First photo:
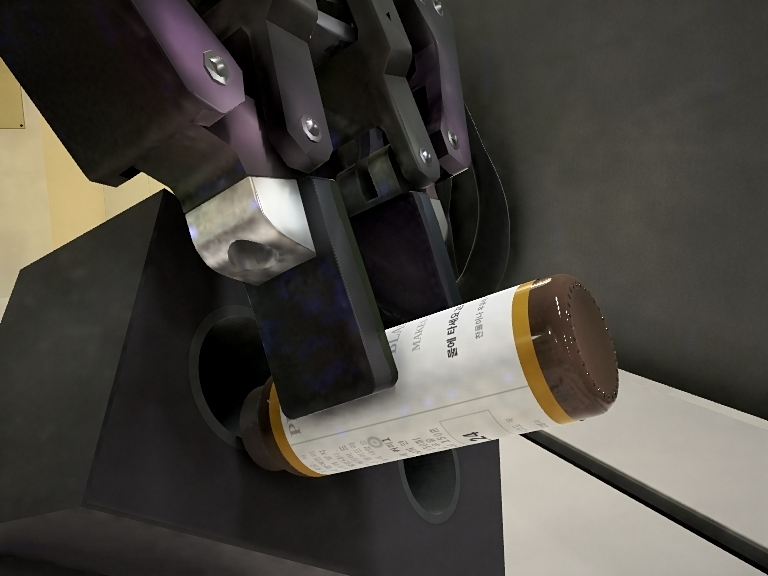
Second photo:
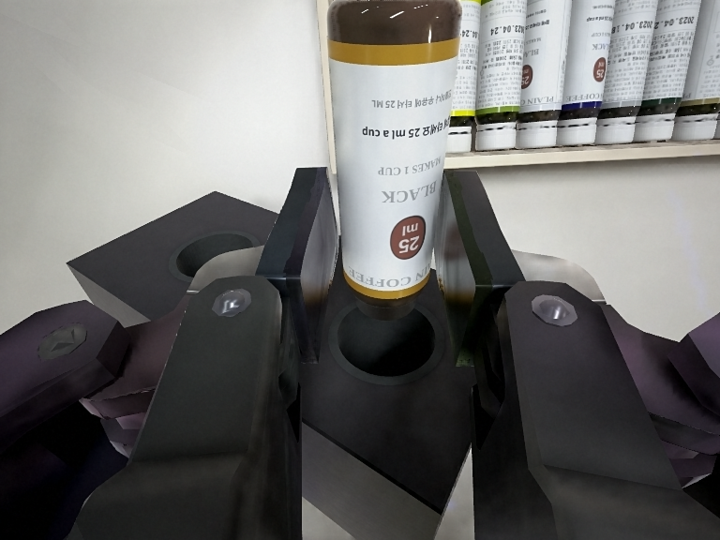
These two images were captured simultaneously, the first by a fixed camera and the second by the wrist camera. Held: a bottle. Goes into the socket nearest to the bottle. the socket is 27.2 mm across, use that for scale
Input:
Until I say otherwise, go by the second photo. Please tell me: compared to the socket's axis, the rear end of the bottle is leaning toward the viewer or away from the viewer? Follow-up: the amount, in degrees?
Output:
1° toward

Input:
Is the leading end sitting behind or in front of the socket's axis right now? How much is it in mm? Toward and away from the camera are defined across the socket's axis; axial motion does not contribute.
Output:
11.9 mm behind

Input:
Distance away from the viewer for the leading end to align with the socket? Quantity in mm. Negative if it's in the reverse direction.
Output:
-11.9
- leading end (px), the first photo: x=271, y=427
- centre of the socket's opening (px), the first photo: x=248, y=376
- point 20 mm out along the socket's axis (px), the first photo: x=317, y=354
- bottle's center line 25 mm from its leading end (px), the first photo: x=363, y=402
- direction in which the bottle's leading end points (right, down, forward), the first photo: [-0.80, 0.30, 0.52]
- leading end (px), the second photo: x=385, y=298
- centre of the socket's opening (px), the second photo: x=385, y=334
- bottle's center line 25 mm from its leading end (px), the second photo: x=387, y=227
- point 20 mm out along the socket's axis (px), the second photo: x=388, y=279
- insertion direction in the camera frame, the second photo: [0.01, 0.78, 0.63]
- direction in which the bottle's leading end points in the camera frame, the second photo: [0.03, 0.77, 0.64]
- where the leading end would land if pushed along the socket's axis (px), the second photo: x=385, y=304
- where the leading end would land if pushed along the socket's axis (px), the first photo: x=262, y=429
